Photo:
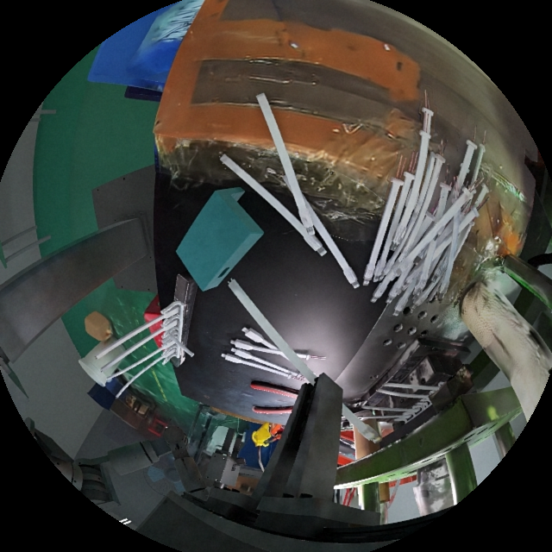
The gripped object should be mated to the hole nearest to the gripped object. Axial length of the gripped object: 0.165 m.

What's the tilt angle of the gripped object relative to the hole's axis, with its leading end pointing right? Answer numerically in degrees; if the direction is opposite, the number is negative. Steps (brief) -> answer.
Leading end at x=229, y=280
50 mm back along its center line: x=278, y=338
If it were straight, that would be at x=276, y=338
The difference has a component of 1.6 px right
At about 1.55 px/mm, that's 1.6 / 1.55 = 1.0 mm
Its tail end leans asin(1.0 / 50) = 1° that way, so its leading end points left
So: -1
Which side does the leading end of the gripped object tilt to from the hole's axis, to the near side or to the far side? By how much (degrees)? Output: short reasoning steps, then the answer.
If it were straight, the gripped object would be seen about 76° from end-on
It's seen about 71° from end-on
Its tail end leans 76 - 71 = 5° to the near side, so its leading end points to the far side
So: 5° to the far side
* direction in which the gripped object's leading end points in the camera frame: [-0.66, -0.73, 0.20]
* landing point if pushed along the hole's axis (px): x=224, y=273
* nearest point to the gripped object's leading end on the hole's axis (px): x=228, y=279
